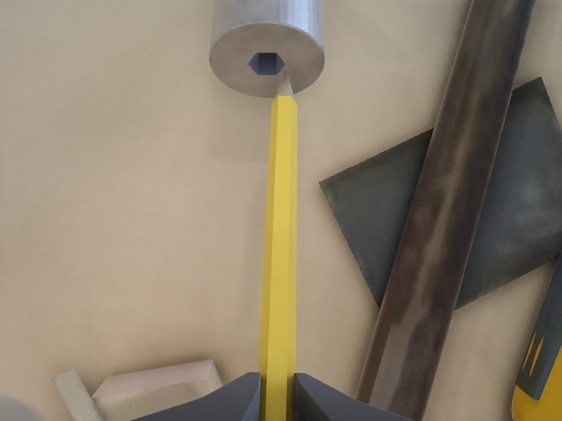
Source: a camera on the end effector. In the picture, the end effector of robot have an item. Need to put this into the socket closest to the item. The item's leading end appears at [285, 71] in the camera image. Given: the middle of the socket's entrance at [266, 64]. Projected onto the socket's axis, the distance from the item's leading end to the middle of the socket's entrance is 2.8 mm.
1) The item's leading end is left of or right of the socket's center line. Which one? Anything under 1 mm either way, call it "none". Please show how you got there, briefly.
Leading end at [285, 71], socket at [266, 64]
Gap along the axis ≈ 2.8 mm
Pushed straight in, it lands at [285, 64]
Its miss has a component of 18.6 px right
Scale that way ≈ 3.08 px/mm
Offset = 18.6 / 3.08 = 6.0 mm
So: right
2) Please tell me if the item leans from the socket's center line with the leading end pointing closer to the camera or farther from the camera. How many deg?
farther, 14°
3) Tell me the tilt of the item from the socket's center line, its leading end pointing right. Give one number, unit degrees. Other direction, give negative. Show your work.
Leading end at [285, 71]
50 mm back along its center line: [282, 190]
If it were straight, that would be at [283, 213]
The difference has a component of 2.8 px left
At about 3.65 px/mm, that's 2.8 / 3.65 = 0.8 mm
Its tail end leans asin(0.8 / 50) = 1° that way, so its leading end points right
So: +1
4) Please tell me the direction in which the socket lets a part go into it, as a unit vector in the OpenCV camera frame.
[0.01, -0.92, 0.39]
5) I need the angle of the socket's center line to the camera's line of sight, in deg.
51°
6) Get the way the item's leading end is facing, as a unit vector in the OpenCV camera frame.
[0.02, -0.79, 0.61]
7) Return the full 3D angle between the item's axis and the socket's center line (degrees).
14°
